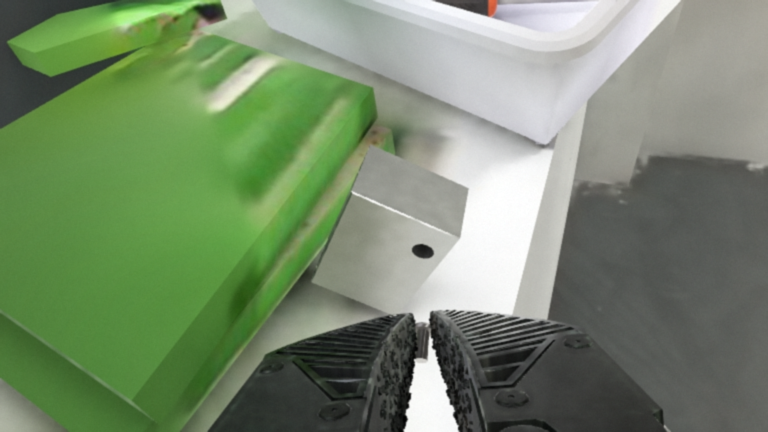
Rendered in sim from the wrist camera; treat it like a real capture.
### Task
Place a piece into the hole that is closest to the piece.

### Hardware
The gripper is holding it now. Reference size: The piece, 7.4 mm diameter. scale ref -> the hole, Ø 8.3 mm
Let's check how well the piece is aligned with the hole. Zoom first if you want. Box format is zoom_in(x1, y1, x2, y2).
zoom_in(310, 180, 550, 420)
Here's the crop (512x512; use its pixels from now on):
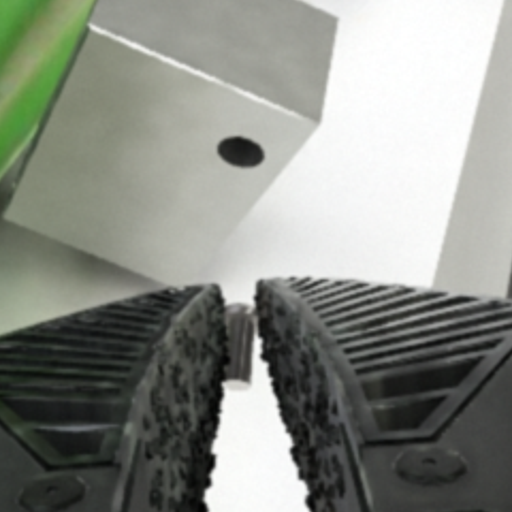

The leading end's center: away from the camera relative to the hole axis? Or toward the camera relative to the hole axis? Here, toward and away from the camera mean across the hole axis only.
Toward

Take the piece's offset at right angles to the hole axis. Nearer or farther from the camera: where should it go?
farther

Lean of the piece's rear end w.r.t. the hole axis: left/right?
Right

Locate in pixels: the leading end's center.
(242, 311)

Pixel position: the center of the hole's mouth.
(240, 152)

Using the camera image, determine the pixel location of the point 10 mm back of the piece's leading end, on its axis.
(237, 378)

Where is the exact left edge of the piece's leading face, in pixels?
(216, 307)

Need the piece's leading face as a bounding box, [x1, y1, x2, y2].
[216, 299, 267, 322]

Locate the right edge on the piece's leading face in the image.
(268, 314)

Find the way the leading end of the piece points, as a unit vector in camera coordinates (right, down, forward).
[0.11, -0.78, 0.62]

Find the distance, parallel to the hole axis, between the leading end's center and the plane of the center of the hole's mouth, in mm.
35 mm

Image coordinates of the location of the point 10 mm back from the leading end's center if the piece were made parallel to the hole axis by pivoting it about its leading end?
(229, 374)

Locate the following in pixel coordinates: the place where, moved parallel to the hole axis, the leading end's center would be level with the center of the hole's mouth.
(280, 126)

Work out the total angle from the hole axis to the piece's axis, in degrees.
8°
